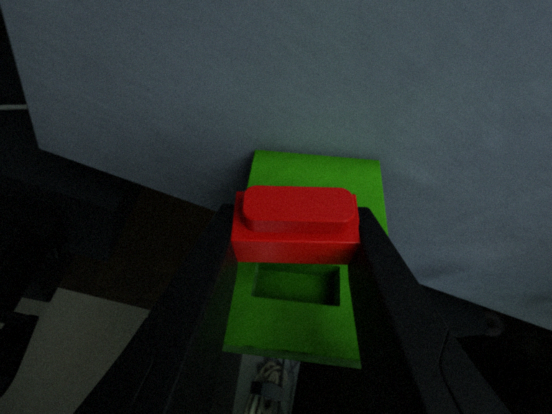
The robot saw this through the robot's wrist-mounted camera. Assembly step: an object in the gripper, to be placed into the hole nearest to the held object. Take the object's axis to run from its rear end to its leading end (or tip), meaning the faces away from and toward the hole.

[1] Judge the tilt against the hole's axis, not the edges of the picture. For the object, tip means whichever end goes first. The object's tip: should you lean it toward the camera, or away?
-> toward
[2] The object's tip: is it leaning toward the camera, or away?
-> away
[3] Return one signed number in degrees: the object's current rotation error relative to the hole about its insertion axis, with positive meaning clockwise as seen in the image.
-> -5
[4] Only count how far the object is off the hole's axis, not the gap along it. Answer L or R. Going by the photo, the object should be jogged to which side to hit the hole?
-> R
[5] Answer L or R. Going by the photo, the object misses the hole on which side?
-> L
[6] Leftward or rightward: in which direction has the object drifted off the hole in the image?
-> Leftward
